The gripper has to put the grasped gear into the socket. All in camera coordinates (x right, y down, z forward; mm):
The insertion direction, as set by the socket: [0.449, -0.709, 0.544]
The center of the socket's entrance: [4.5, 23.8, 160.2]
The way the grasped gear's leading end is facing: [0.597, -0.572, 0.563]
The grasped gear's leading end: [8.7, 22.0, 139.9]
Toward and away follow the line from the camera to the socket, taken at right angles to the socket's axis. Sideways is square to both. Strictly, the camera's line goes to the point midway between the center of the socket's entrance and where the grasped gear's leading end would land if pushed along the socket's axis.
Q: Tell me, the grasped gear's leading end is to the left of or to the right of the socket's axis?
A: right
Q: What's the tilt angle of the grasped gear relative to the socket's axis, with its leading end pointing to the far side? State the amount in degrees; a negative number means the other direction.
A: 3.6
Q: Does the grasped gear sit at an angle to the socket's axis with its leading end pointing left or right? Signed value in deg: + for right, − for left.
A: 11.1
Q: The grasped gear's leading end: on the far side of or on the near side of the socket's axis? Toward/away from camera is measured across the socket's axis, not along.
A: near side
